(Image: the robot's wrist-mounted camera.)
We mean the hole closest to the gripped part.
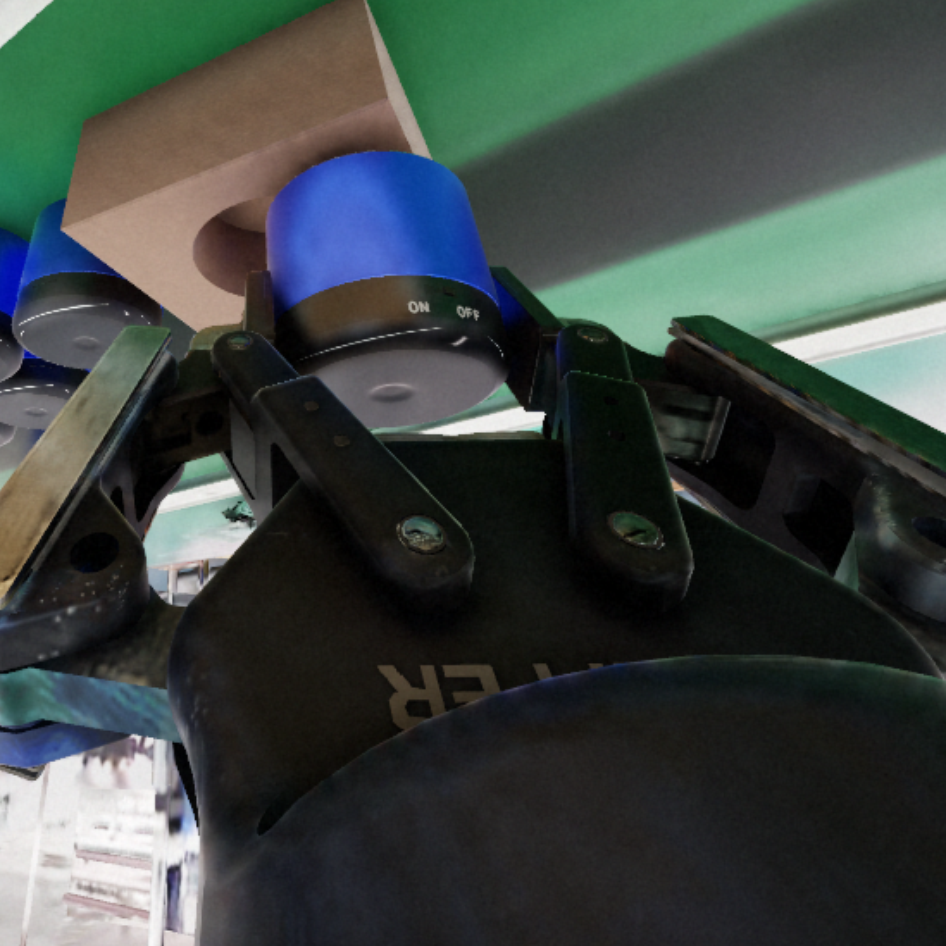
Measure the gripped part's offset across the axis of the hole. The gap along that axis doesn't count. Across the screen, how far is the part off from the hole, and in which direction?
27.0 mm to the right

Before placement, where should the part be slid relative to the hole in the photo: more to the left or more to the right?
It should be slid more to the left.

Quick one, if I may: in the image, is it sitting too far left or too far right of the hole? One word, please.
right

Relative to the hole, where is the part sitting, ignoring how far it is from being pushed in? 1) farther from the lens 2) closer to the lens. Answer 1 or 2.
2
